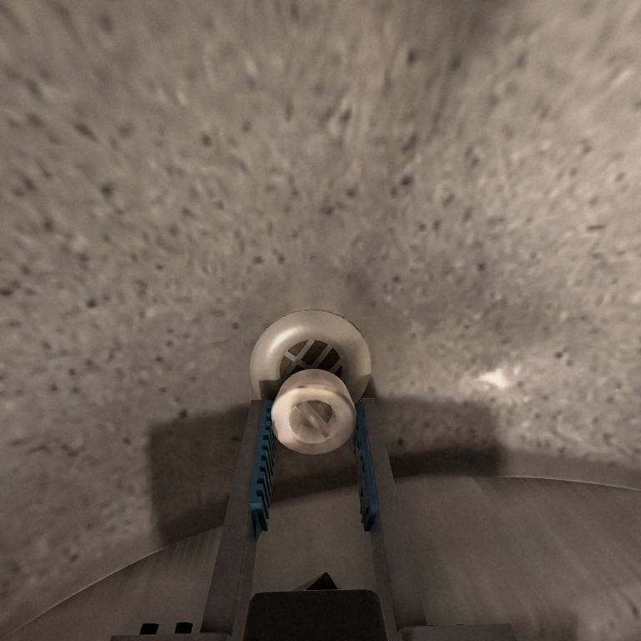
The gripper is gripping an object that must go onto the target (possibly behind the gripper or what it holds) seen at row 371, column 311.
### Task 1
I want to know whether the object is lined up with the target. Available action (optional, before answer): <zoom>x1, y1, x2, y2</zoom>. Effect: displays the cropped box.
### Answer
<zoom>210, 260, 440, 490</zoom>
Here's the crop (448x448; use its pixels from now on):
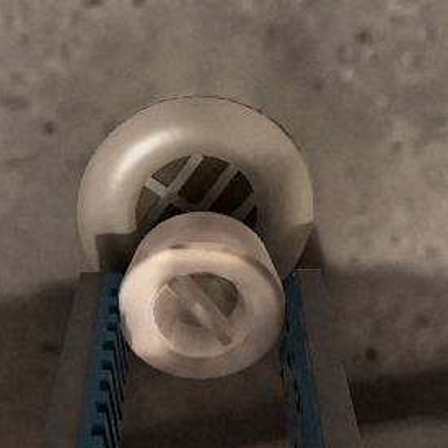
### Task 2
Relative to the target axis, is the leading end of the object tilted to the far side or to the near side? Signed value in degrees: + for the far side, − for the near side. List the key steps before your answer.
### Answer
If it were straight, the object would be seen about 26° from end-on
It's seen about 35° from end-on
Its rear end leans 35 - 26 = 9° to the far side, so its leading end points to the near side
Answer: -9
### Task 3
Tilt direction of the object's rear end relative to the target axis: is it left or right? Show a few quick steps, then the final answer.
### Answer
Leading end at [201, 269]
10 mm back along its center line: [201, 296]
If it were straight, that would be at [204, 290]
The difference has a component of 4.6 px left
At about 4.59 px/mm, that's 4.6 / 4.59 = 1.0 mm
Its rear end leans asin(1.0 / 10) = 6° that way, so its leading end points right
Answer: Left
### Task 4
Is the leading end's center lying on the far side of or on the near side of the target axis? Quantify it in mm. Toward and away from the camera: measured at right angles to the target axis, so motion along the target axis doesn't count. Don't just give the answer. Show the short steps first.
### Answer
Leading end at [201, 269], target at [197, 216]
Gap along the axis ≈ 7.1 mm
Pushed straight on, it lands at [199, 256]
Its miss has a component of 40.0 px to the far side
Scale that way ≈ 3.83 px/mm
Offset = 40.0 / 3.83 = 10.4 mm
Answer: Far side, 10.4 mm
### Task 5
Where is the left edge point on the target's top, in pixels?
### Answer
[86, 236]
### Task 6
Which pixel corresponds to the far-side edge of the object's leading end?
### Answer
[212, 324]
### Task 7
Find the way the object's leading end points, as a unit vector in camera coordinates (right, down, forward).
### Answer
[-0.02, -0.36, 0.93]
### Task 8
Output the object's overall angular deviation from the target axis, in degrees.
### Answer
10°
